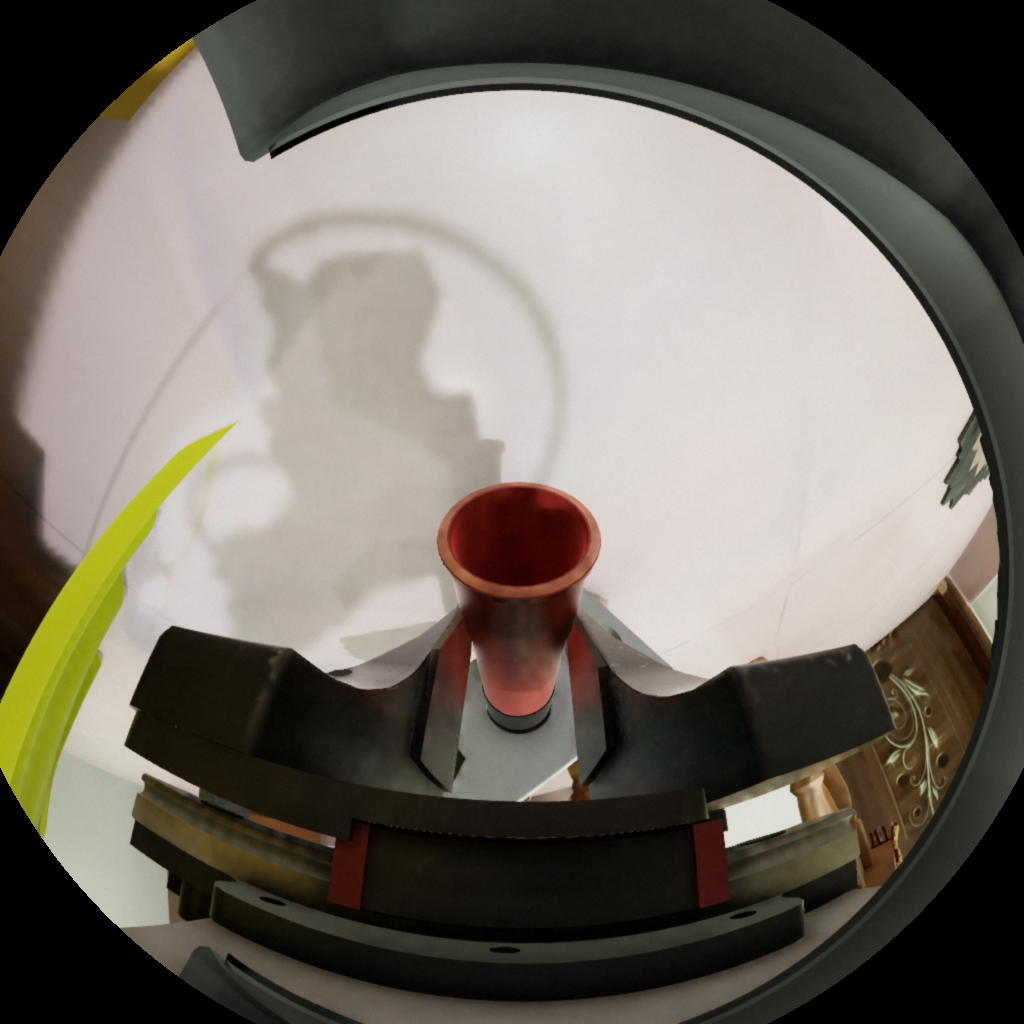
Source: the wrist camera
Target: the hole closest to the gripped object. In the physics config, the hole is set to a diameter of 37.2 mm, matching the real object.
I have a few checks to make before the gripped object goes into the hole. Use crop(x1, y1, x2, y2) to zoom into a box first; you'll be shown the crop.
crop(380, 550, 610, 780)
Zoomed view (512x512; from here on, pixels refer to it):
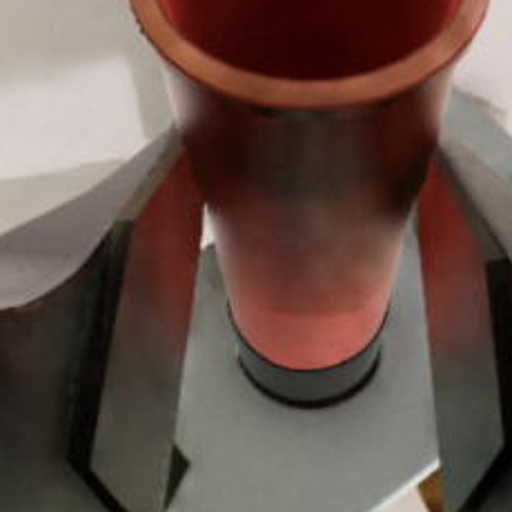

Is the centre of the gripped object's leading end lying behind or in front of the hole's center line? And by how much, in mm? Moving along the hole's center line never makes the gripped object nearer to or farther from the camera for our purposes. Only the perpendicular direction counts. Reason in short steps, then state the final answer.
Leading end at (308, 334), hole at (309, 340)
Gap along the axis ≈ 9.6 mm
Pushed straight in, it lands at (307, 347)
Its miss has a component of 6.2 px toward the viewer
Scale that way ≈ 3.59 px/mm
Offset = 6.2 / 3.59 = 1.7 mm
=> in front, 1.7 mm

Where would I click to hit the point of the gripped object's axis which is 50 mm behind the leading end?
(308, 243)

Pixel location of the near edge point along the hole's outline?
(306, 409)

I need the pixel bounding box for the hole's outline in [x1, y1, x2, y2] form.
[235, 275, 383, 409]

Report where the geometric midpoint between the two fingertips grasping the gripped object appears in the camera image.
(307, 122)

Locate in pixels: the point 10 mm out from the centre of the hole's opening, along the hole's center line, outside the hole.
(310, 327)

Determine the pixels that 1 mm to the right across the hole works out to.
4.0

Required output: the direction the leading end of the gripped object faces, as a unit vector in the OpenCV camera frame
[0.01, 0.75, 0.66]

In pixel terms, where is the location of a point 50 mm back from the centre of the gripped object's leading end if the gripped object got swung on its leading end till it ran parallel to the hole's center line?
(311, 247)

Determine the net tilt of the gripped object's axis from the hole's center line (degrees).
1°
